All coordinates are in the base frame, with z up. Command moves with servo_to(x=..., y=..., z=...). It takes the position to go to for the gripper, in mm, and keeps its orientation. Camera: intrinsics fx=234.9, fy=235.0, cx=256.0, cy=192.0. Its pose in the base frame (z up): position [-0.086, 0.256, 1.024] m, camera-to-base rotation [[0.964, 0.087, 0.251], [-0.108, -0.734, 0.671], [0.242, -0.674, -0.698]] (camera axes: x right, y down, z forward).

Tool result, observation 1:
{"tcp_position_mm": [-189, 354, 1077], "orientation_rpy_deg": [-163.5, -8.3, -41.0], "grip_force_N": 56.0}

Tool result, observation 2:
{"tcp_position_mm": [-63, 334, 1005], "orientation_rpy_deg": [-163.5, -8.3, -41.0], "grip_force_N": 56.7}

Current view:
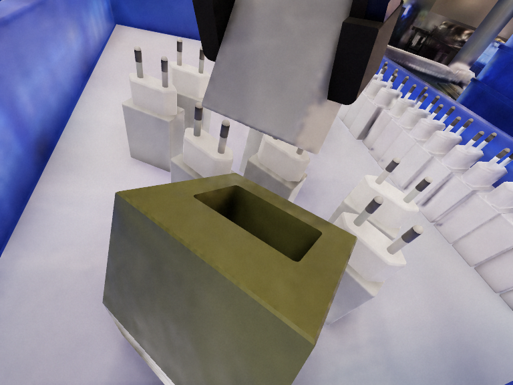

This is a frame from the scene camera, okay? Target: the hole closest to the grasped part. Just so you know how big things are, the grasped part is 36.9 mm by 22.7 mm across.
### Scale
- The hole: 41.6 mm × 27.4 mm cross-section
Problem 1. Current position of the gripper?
[-63, 334, 1005]
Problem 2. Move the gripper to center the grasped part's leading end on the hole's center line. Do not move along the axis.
servo_to(x=-55, y=327, z=1007)
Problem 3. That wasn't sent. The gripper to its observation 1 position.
servo_to(x=-189, y=354, z=1077)
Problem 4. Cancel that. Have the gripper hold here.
servo_to(x=-63, y=334, z=1005)
